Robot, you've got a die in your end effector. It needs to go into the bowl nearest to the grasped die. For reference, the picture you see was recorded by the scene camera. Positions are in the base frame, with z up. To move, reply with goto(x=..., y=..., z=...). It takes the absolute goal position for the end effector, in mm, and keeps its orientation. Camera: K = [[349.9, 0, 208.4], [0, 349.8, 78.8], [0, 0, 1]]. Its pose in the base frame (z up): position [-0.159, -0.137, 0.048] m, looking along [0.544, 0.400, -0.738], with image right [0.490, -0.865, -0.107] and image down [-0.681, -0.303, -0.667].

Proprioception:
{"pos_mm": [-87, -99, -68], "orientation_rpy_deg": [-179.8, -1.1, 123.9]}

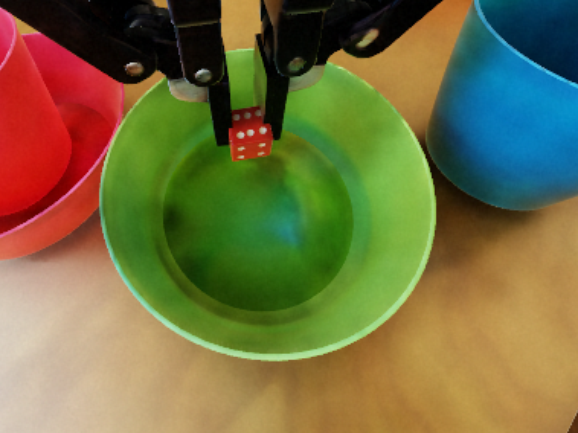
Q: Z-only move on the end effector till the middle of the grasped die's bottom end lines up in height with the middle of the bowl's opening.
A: goto(x=-87, y=-99, z=-69)
